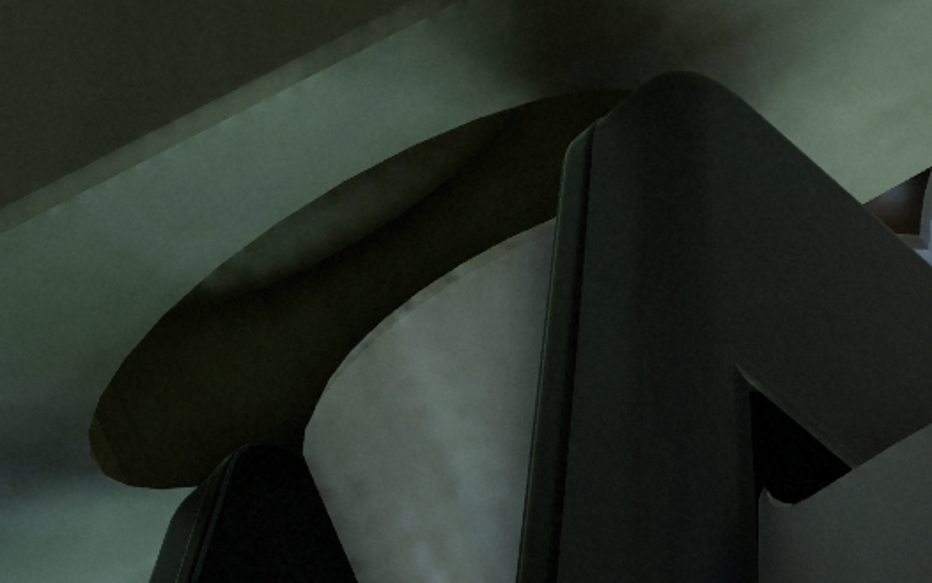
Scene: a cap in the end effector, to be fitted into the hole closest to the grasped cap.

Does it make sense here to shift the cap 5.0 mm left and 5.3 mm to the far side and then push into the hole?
Not yet. That move goes the wrong way. Tilt the cap's rear end 4° right and 5° to the far side, pivoting on its leading end. Shift the cap 5.0 mm left and 5.3 mm to the near side. Then slide it straight in.
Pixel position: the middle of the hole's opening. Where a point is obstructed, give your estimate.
[400, 304]
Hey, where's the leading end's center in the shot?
[539, 335]
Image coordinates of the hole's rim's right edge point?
[688, 130]
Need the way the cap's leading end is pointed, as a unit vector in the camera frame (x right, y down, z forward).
[-0.39, -0.76, 0.52]
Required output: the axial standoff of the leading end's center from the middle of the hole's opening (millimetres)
3.2 mm
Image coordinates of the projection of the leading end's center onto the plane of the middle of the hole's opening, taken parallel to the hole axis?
[505, 281]
